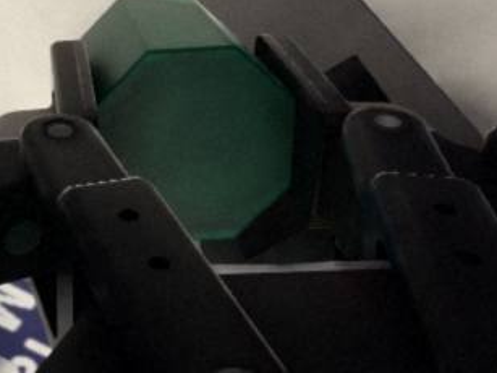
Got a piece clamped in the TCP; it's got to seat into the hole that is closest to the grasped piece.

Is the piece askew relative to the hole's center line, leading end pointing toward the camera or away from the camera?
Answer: Toward

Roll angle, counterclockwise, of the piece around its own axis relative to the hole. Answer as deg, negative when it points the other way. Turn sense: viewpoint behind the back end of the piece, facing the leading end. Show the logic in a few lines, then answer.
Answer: Across its leading end, its midline runs from [205, 194] to [269, 131]
Matched to the hole, that would run from [204, 190] to [271, 134]
So it's rolled about 8° counterclockwise
Answer: 8

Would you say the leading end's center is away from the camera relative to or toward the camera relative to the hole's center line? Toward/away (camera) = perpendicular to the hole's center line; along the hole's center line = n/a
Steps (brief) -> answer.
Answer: Leading end at [237, 163], hole at [305, 149]
Gap along the axis ≈ 9.4 mm
Pushed straight in, it lands at [262, 193]
Its miss has a component of 11.3 px toward the camera
Scale that way ≈ 3.05 px/mm
Offset = 11.3 / 3.05 = 3.7 mm
Answer: Toward

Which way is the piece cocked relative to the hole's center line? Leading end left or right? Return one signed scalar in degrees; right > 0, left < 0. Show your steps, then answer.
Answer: Leading end at [237, 163]
30 mm back along its center line: [130, 70]
If it were straight, that would be at [152, 58]
The difference has a component of 25.8 px left
At about 5.07 px/mm, that's 25.8 / 5.07 = 5.1 mm
Its back end leans asin(5.1 / 30) = 10° that way, so its leading end points right
Answer: 10

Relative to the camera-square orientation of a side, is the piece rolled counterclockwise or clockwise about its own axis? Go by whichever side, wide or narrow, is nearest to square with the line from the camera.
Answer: Clockwise
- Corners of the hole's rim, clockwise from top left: [207, 142], [355, 52], [435, 158], [245, 262]
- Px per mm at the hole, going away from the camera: 3.0
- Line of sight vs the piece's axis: 62°
